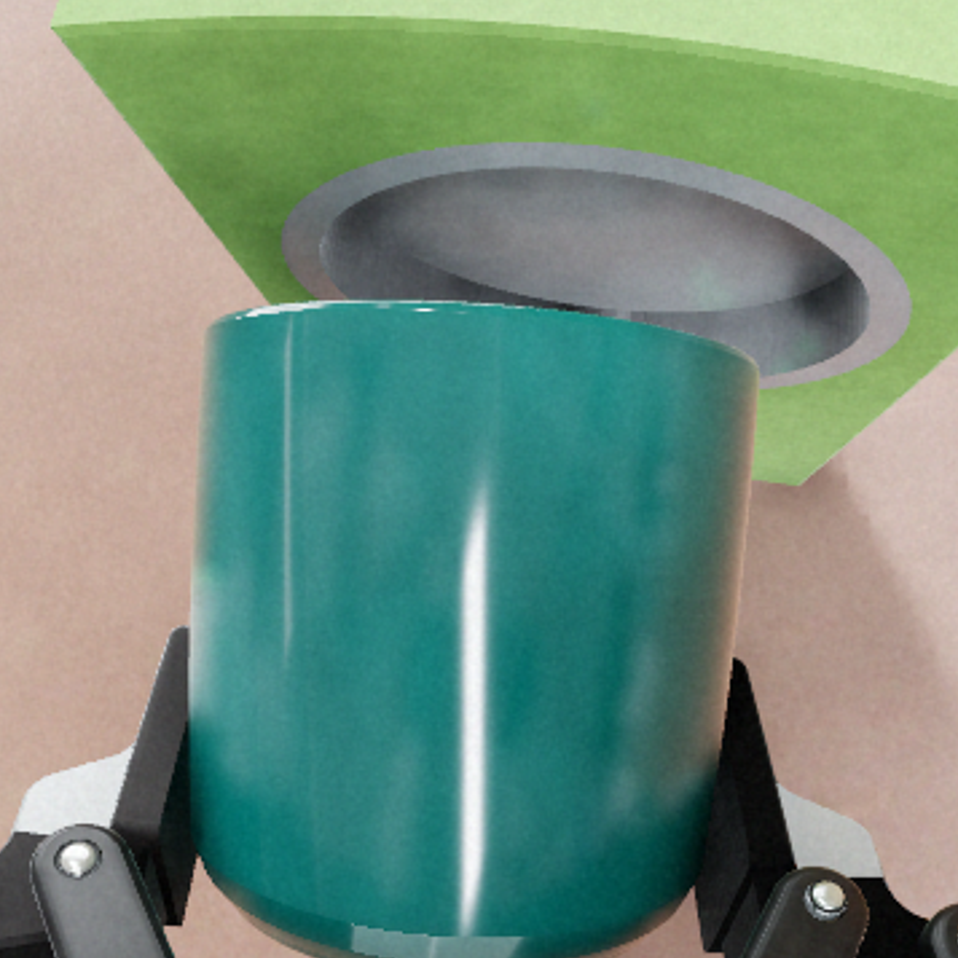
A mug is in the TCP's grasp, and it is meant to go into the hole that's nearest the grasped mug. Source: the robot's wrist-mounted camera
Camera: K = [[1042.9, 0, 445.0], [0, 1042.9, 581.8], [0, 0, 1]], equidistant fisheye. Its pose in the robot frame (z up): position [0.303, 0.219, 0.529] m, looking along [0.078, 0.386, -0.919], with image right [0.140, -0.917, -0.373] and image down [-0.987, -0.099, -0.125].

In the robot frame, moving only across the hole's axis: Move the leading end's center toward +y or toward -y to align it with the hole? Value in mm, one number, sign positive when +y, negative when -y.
-11.3

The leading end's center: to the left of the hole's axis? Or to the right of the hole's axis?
left

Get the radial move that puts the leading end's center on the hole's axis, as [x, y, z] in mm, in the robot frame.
[0.0, -11.3, -10.4]

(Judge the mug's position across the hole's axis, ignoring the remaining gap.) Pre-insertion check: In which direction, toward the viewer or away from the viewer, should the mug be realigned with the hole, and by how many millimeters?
Away from the viewer, 6.0 mm

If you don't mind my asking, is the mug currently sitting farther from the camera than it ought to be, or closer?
closer

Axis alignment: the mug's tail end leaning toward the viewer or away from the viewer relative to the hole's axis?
away

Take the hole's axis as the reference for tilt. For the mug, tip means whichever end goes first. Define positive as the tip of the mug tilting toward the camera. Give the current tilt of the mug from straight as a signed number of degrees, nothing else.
10

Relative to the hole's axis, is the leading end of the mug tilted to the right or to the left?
left

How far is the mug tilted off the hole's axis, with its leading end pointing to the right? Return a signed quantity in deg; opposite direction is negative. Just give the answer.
-4

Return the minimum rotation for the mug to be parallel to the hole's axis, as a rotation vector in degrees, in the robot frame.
[0, 11, 0]
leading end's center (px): (481, 348)
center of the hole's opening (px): (593, 298)
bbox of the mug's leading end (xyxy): [204, 298, 759, 381]
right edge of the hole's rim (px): (855, 342)
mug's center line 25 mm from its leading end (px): (468, 537)
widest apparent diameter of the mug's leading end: 557 px
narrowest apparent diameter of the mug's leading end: 74 px
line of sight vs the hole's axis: 69°
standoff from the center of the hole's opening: 11.3 mm
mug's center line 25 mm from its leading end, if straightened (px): (455, 534)
